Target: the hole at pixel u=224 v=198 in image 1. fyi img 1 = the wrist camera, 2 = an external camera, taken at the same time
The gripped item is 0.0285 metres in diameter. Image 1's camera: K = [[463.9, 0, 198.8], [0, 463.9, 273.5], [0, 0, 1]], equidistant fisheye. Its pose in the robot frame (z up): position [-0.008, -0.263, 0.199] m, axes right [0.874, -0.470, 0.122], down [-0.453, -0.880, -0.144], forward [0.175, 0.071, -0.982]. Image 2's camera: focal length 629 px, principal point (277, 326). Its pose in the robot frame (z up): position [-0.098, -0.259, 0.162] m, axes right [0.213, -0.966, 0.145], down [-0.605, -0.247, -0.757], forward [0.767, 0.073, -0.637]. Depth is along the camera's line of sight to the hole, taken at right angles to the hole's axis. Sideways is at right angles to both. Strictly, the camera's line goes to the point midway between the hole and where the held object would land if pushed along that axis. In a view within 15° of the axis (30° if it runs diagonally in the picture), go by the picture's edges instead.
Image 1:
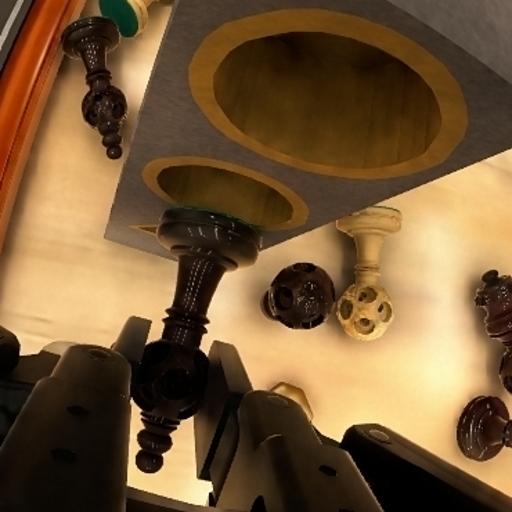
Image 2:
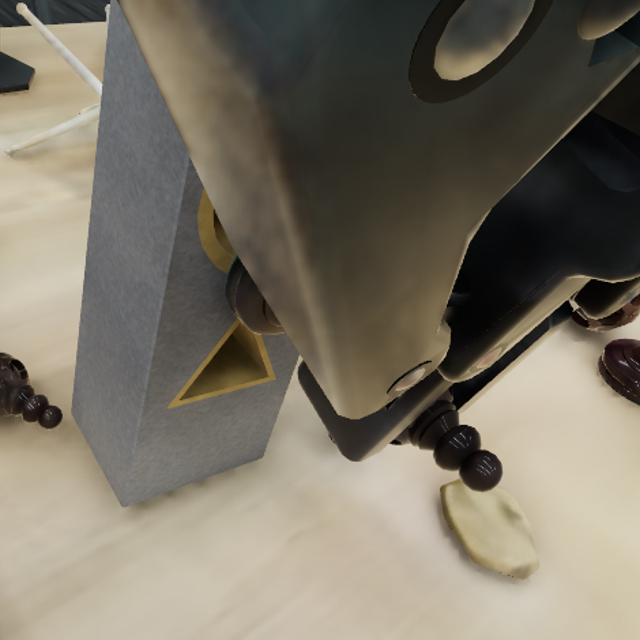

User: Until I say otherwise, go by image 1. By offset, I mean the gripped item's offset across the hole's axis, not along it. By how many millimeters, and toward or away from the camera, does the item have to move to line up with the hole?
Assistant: 17.2 mm toward the camera.

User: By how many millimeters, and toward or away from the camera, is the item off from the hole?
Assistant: 17.2 mm away from the camera.

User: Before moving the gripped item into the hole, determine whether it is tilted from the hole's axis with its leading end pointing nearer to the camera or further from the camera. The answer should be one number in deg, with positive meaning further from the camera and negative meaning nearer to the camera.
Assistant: -1

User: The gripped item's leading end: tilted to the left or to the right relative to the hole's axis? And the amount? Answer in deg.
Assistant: 0°

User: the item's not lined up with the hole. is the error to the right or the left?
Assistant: to the left

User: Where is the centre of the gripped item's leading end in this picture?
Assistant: (213, 225)

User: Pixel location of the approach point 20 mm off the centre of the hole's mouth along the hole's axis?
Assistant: (202, 280)

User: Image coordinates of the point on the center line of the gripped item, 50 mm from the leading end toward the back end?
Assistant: (162, 407)

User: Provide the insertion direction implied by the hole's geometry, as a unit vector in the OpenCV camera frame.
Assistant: [0.26, -0.95, 0.17]

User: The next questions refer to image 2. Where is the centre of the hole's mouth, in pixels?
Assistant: (279, 199)

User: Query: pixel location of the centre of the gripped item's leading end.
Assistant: (275, 268)

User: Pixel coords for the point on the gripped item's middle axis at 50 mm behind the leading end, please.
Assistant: (421, 416)

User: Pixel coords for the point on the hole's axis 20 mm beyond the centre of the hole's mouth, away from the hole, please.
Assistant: (335, 247)

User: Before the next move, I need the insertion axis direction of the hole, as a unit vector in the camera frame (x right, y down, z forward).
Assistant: [-0.56, -0.60, 0.58]

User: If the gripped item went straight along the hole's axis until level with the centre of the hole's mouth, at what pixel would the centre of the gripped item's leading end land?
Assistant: (270, 263)

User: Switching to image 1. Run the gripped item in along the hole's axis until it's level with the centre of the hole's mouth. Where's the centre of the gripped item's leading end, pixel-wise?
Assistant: (215, 218)

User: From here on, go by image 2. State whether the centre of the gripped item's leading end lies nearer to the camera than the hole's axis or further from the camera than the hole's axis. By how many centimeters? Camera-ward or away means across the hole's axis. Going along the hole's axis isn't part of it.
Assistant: Further, 1.24 cm
